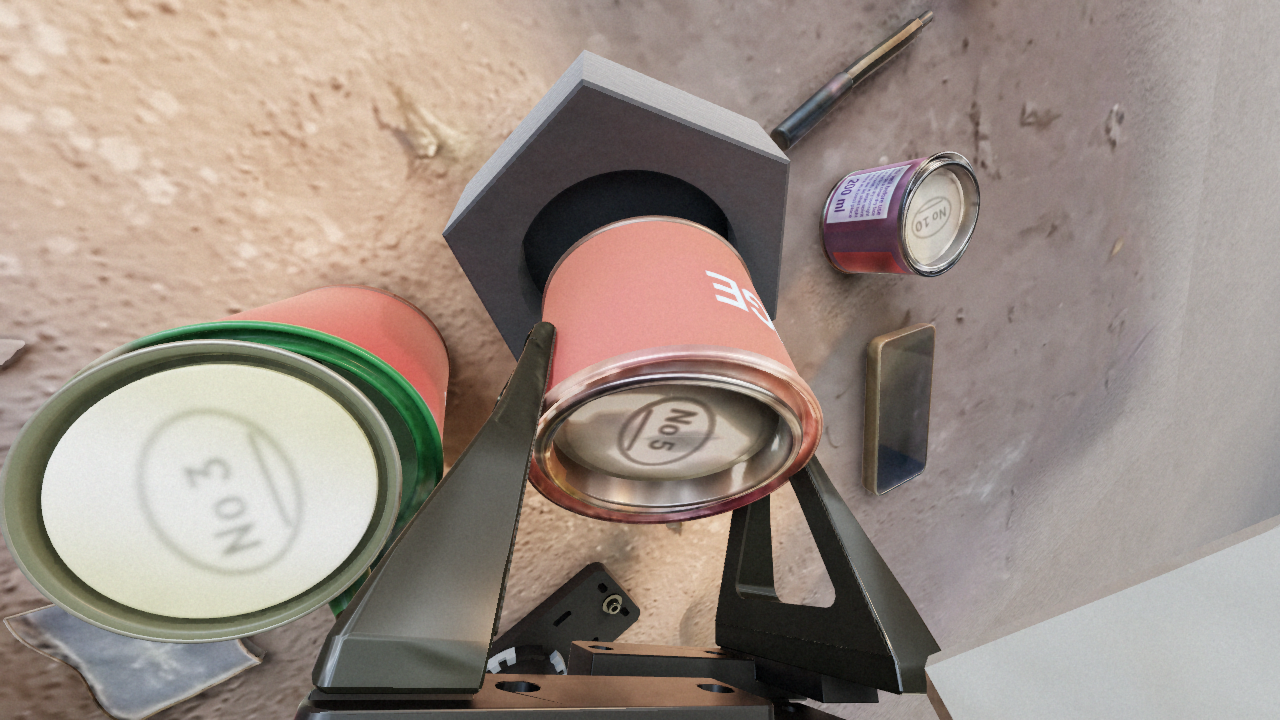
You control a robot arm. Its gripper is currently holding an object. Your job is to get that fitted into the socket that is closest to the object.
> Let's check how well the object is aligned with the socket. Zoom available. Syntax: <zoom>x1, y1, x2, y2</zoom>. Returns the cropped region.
<zoom>330, 80, 880, 630</zoom>
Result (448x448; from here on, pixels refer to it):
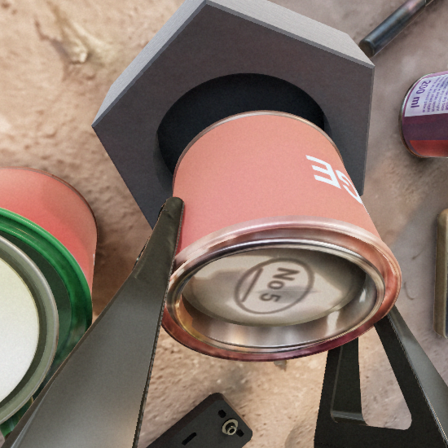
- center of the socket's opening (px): [244, 165]
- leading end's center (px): [259, 192]
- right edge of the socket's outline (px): [334, 153]
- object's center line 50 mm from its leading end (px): [269, 277]
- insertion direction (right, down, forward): [-0.08, -0.72, 0.69]
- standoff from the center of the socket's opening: 12.1 mm
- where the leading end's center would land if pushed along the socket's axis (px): [256, 176]

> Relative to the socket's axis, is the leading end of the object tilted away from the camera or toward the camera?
away

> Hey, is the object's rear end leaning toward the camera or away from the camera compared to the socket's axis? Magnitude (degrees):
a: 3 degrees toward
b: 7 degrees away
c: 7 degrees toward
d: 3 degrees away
a

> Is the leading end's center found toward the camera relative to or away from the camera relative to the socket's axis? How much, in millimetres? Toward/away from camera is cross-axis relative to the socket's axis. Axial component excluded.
away, 7.7 mm

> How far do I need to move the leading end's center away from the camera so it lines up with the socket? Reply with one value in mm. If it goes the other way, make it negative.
-7.7

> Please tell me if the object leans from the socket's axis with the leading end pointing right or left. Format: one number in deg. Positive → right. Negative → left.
1
